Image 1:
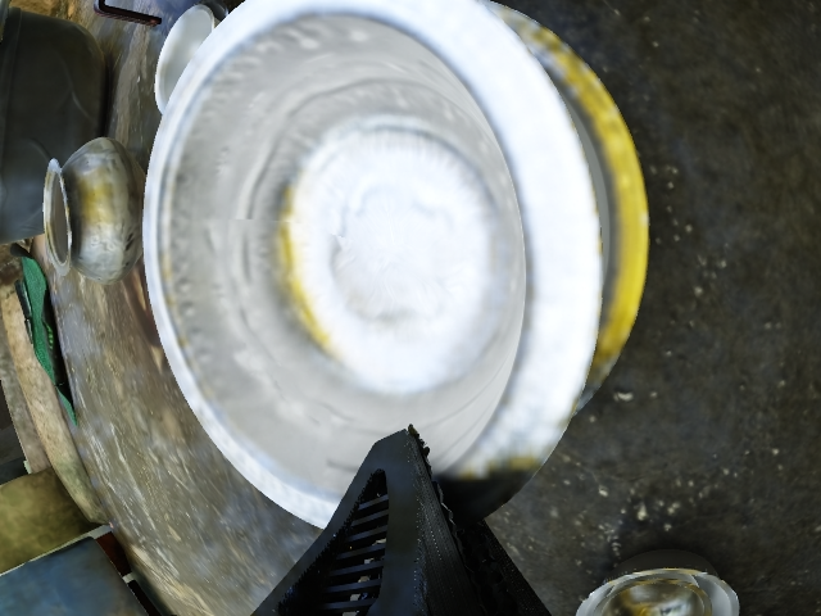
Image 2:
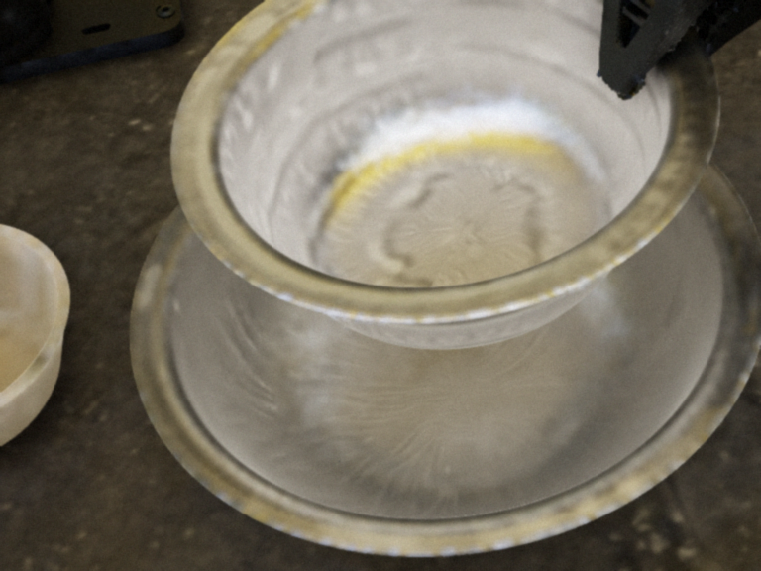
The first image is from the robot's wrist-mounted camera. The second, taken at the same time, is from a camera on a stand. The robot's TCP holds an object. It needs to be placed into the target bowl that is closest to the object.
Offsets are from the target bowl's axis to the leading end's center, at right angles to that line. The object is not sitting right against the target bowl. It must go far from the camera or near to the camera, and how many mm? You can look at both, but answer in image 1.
Far from the camera, by 12.9 mm.
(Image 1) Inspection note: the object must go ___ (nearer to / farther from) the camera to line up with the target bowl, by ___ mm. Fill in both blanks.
Farther from, 12.9 mm
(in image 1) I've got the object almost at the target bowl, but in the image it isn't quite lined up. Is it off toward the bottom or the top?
bottom
